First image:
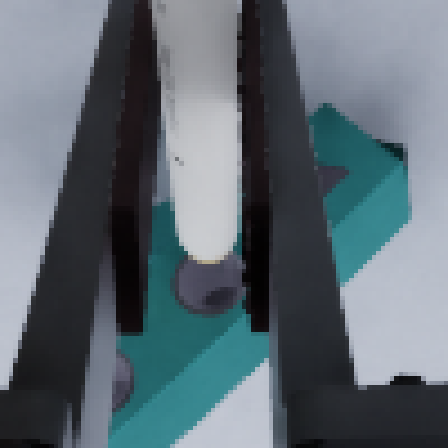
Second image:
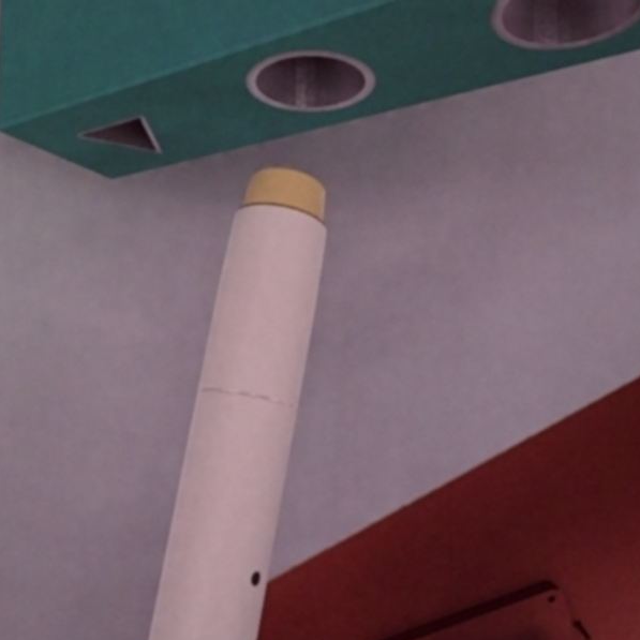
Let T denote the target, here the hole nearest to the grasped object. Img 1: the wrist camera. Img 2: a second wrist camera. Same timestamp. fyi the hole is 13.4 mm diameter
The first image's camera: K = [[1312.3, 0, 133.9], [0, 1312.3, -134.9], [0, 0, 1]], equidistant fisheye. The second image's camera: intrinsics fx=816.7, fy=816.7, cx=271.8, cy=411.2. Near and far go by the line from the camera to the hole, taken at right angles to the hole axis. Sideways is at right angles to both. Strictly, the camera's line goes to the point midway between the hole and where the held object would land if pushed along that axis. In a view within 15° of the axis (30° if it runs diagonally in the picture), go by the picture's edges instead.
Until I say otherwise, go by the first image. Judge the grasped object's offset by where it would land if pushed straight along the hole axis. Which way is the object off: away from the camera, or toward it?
away

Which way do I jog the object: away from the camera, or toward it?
toward

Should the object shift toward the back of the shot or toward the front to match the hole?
Toward the front

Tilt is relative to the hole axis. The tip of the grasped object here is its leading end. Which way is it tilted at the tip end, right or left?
left

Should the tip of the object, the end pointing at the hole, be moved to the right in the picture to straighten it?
Yes

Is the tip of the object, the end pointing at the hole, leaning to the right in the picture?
No

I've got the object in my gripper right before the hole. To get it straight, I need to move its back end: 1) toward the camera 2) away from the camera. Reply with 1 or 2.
2

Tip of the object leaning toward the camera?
No

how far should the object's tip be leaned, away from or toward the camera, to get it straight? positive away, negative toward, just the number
-6°

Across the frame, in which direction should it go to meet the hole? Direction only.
left

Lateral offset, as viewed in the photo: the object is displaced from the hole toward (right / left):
Right

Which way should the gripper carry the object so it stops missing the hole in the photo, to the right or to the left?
It should carry it to the left.
